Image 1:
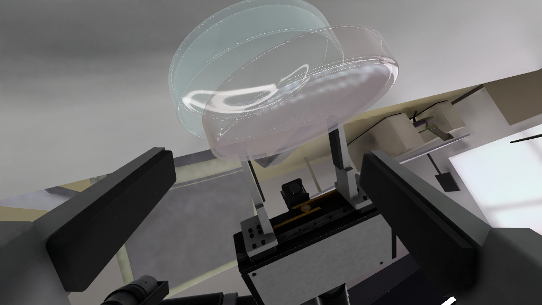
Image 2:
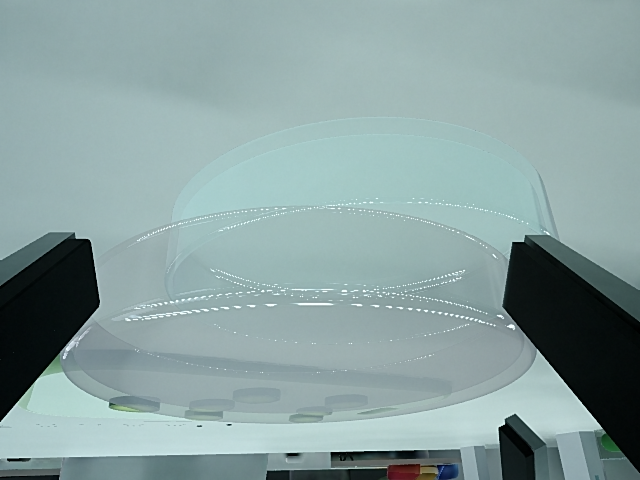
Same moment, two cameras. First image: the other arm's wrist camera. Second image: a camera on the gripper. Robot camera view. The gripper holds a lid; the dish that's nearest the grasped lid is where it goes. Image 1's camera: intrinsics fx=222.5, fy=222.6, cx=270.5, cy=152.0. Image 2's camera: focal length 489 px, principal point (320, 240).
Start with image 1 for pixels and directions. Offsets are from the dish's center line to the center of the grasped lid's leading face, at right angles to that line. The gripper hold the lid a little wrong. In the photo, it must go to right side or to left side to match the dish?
Left side

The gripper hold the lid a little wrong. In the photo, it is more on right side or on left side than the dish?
Right side

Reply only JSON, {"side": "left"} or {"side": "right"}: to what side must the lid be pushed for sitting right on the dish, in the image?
{"side": "left"}

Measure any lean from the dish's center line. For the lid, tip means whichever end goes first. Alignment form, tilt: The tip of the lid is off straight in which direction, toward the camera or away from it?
The tip is off straight by 3° toward the camera.
